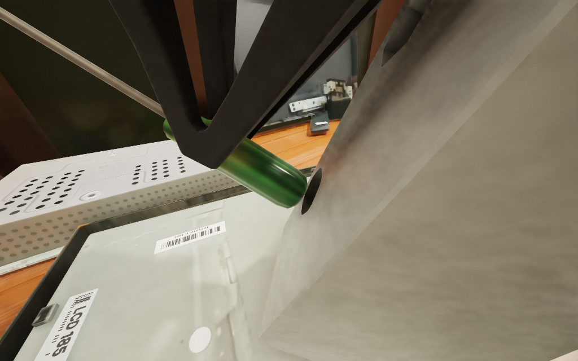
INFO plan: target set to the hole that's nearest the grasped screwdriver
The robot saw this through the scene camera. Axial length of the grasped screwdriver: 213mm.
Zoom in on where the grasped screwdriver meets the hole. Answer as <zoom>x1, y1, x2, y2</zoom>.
<zoom>180, 130, 350, 300</zoom>
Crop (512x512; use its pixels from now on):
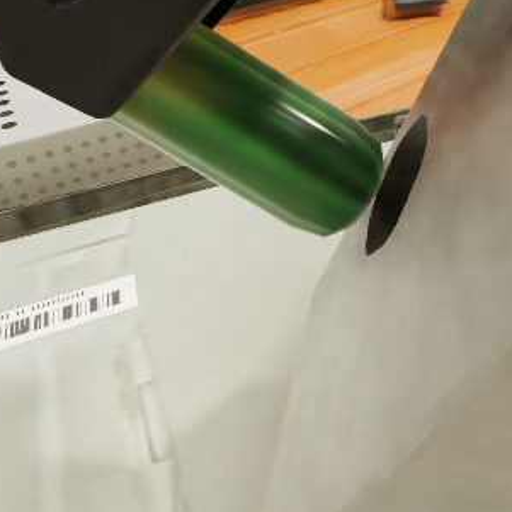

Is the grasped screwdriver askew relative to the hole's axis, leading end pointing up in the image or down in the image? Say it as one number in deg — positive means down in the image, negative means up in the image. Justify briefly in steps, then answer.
Leading end at [369, 200]
30 mm back along its center line: [191, 92]
If it were straight, that would be at [175, 123]
The difference has a component of 34.5 px up in the image
At about 7.0 px/mm, that's 34.5 / 7.0 = 4.9 mm
Its tail end leans asin(4.9 / 30) = 9° that way, so its leading end points down in the image
Final answer: 9

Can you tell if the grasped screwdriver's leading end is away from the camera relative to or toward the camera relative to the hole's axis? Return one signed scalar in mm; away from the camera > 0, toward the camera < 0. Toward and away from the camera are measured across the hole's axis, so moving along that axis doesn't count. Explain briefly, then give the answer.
Leading end at [369, 200], hole at [395, 184]
Gap along the axis ≈ 2.3 mm
Pushed straight in, it lands at [383, 206]
Its miss has a component of 2.7 px away from the camera
Scale that way ≈ 1.4 px/mm
Offset = 2.7 / 1.4 = 1.9 mm
Final answer: 1.9

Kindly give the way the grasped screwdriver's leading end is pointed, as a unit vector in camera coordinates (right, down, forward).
[0.85, 0.52, 0.07]
